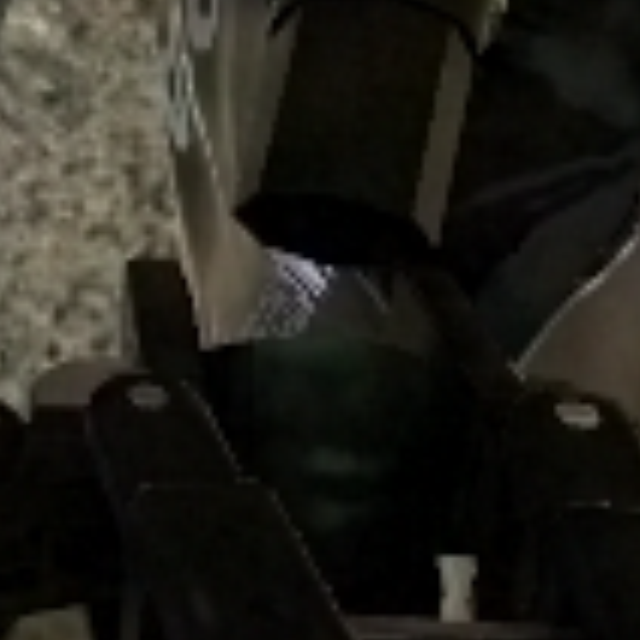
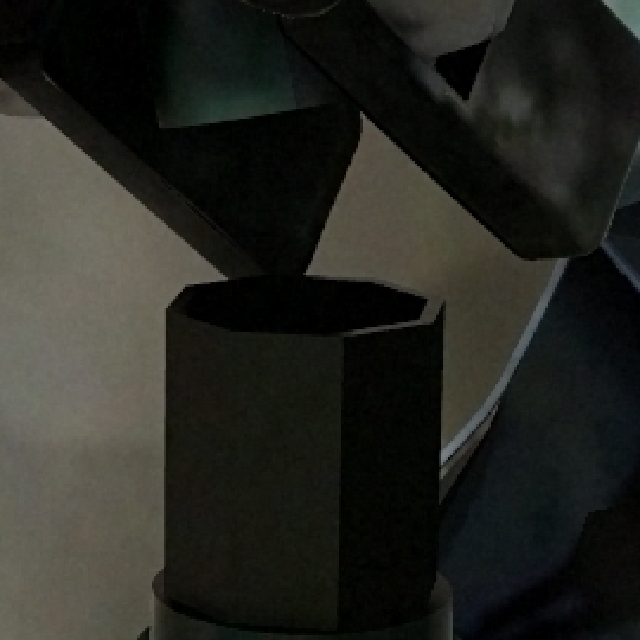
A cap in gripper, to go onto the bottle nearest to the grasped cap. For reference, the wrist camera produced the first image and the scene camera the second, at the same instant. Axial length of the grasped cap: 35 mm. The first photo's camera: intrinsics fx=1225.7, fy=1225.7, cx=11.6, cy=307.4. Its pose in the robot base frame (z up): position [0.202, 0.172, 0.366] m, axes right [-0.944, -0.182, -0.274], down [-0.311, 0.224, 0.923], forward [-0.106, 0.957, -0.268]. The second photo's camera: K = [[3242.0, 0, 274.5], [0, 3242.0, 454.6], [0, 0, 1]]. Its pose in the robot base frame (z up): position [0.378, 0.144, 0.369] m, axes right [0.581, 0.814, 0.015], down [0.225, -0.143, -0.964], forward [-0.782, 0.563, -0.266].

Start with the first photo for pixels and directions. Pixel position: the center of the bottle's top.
(330, 231)
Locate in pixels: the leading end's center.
(299, 373)
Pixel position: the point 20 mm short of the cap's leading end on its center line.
(304, 535)
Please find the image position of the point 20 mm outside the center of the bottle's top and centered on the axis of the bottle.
(296, 380)
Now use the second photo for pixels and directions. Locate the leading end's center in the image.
(330, 97)
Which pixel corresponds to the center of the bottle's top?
(307, 304)
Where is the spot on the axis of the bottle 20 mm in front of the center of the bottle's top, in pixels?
(311, 80)
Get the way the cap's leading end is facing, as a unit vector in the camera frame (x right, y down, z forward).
[0.18, 0.97, 0.14]
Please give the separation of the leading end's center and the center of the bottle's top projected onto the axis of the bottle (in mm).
18.1 mm
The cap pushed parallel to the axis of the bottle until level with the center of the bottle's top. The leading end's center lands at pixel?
(326, 297)
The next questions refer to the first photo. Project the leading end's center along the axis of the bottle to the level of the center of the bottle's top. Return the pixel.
(329, 241)
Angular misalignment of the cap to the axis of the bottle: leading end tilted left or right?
left
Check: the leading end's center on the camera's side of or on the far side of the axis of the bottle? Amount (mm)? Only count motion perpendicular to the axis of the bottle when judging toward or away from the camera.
far side, 3.4 mm
